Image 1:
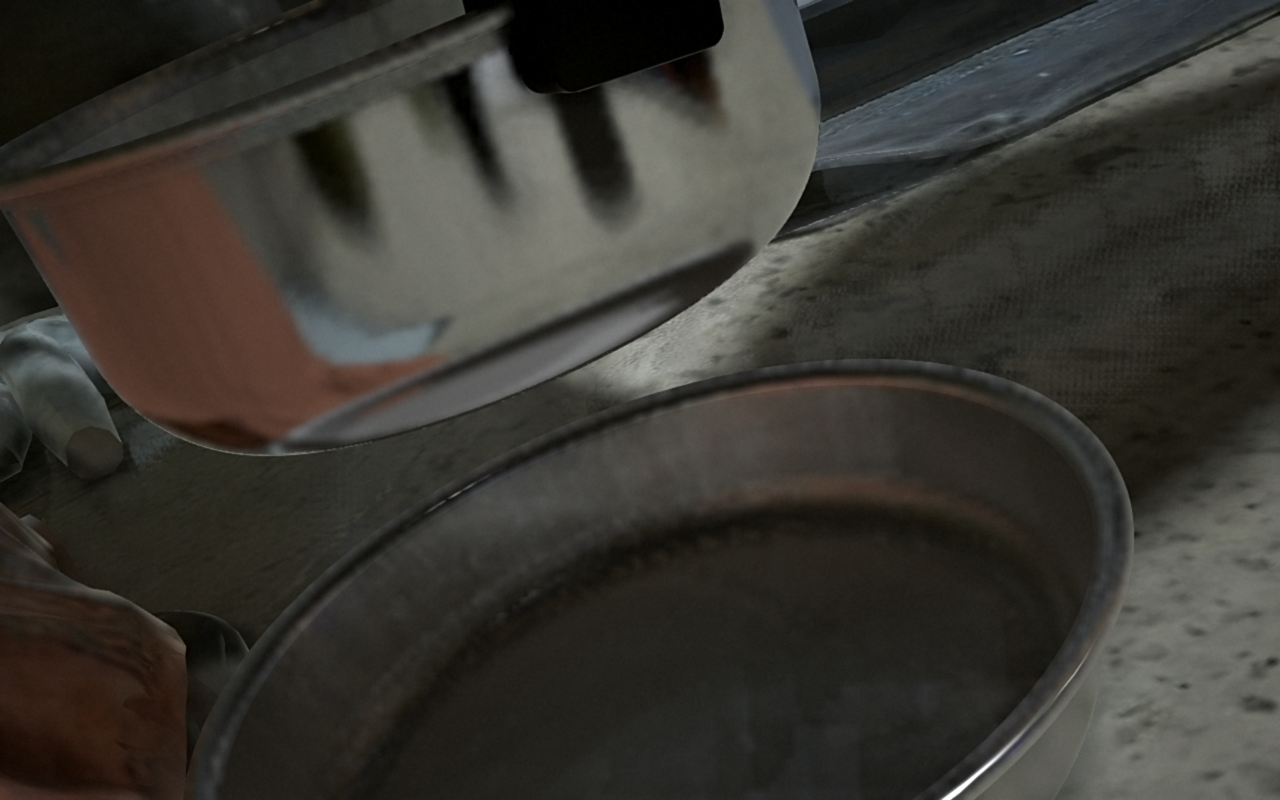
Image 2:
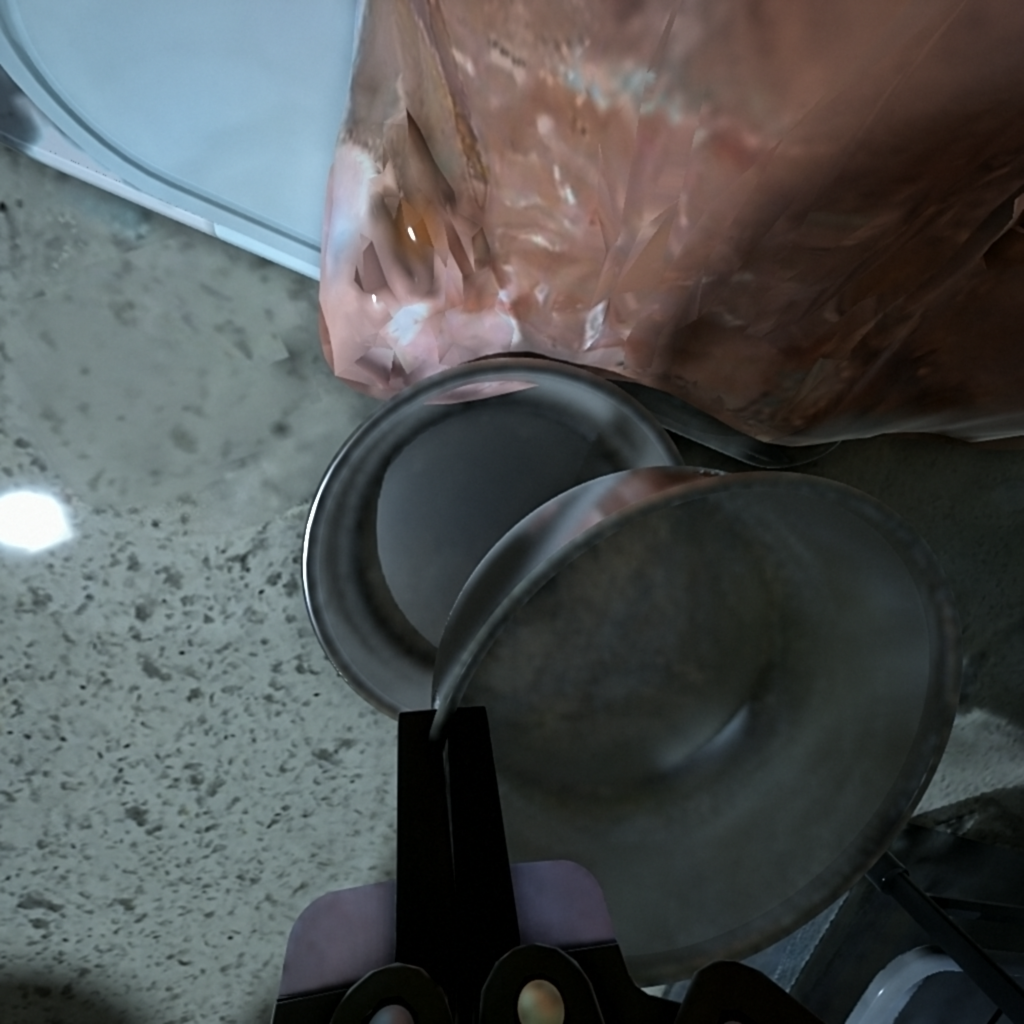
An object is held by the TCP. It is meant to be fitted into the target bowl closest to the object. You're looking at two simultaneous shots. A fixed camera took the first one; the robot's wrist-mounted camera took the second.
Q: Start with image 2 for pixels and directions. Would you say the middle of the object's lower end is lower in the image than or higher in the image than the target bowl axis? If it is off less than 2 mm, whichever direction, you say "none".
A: Lower
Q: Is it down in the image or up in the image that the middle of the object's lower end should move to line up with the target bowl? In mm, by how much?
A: 9 mm up
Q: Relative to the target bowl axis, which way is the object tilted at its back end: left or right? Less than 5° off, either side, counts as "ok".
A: ok
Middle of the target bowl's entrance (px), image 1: [633, 591]
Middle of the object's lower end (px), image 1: [495, 293]
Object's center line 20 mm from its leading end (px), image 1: [440, 163]
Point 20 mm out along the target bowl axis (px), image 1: [582, 470]
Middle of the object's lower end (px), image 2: [624, 650]
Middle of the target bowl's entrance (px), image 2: [517, 569]
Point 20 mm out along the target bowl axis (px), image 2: [532, 594]
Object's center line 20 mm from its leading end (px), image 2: [661, 694]
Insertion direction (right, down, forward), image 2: [-0.21, -0.26, 0.94]
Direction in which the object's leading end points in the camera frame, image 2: [-0.22, -0.26, 0.94]
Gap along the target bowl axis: 41 mm
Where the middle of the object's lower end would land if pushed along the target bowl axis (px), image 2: [574, 588]
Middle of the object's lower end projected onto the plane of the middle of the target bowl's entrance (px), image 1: [595, 531]
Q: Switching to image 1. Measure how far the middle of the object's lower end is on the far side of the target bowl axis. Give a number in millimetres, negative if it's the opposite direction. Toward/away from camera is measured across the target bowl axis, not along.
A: 22
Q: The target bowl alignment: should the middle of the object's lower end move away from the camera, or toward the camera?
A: Toward
